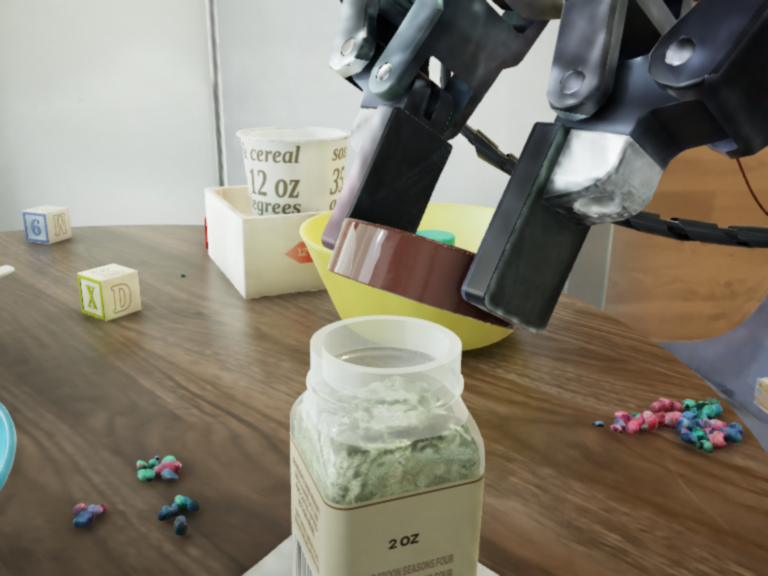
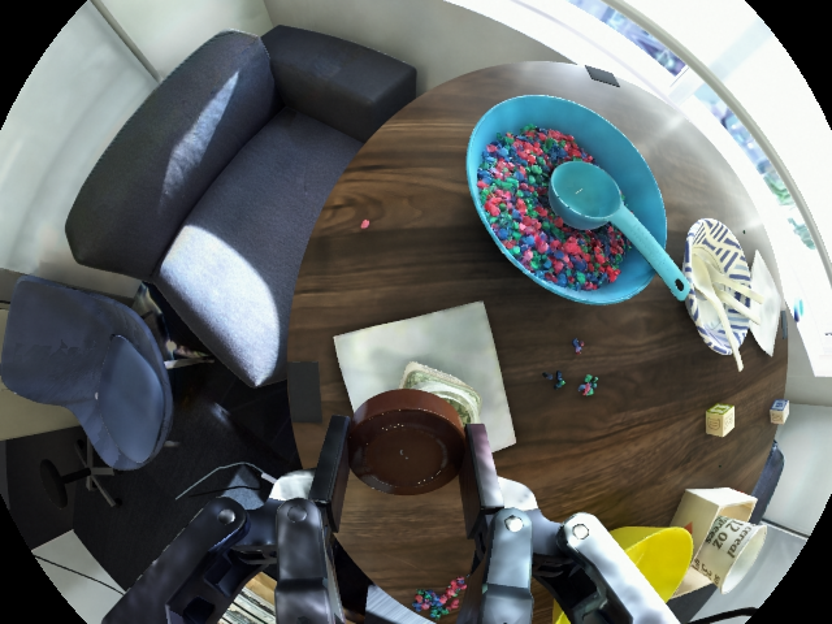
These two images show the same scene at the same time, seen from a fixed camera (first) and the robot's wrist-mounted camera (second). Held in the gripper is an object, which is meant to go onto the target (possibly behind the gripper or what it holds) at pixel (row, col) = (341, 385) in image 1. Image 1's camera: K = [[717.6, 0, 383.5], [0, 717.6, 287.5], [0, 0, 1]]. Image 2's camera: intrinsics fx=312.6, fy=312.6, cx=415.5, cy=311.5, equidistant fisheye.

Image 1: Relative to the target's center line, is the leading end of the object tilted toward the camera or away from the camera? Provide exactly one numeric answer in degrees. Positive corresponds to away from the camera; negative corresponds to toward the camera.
-17
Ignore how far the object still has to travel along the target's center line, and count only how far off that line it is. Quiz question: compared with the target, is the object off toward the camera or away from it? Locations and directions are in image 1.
Toward it
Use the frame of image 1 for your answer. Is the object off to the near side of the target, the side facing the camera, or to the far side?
near
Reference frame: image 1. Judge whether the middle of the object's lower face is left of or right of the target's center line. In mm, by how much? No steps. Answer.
right, 8.2 mm
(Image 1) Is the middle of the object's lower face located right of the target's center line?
yes
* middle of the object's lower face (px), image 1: (421, 299)
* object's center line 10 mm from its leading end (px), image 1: (435, 257)
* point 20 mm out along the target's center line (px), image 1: (387, 264)
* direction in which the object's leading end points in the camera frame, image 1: [-0.31, 0.95, 0.03]
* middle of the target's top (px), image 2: (439, 432)
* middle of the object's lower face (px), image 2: (406, 436)
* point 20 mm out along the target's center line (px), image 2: (445, 446)
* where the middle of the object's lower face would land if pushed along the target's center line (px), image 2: (405, 426)
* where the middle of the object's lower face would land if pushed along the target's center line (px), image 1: (419, 363)
